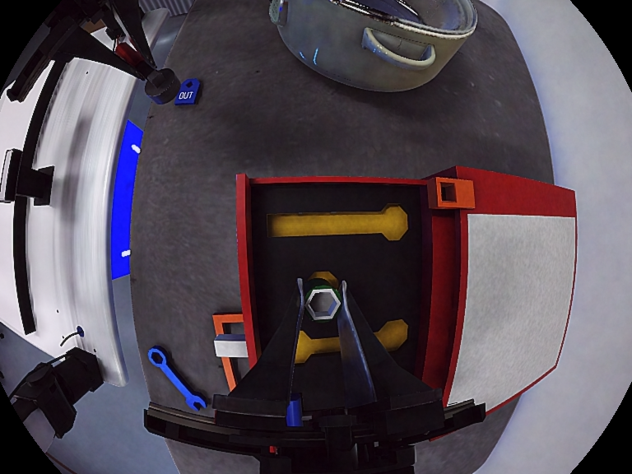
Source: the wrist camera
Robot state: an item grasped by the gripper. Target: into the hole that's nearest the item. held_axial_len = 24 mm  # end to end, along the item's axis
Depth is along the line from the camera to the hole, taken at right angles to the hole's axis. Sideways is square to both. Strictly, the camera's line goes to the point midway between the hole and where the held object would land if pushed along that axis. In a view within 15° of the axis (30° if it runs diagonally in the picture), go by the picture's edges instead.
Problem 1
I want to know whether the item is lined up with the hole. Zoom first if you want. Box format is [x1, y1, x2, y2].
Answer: [250, 230, 350, 330]
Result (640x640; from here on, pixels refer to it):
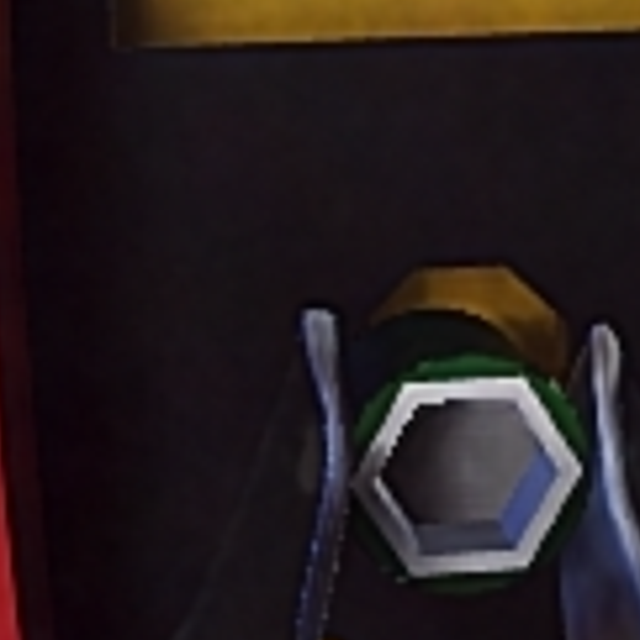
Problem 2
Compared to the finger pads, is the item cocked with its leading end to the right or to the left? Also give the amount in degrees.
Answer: 0°
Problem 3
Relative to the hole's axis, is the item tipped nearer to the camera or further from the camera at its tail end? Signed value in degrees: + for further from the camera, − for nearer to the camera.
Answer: -1
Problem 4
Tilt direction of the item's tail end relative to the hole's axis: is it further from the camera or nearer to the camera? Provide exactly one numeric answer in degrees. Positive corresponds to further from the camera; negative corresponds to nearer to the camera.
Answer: -1
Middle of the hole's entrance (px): (461, 373)
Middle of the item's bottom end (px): (432, 413)
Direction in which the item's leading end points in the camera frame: [-0.12, 0.00, 0.99]
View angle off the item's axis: 15°
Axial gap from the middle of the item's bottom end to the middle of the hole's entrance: 16.6 mm
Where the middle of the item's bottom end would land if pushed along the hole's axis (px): (413, 376)
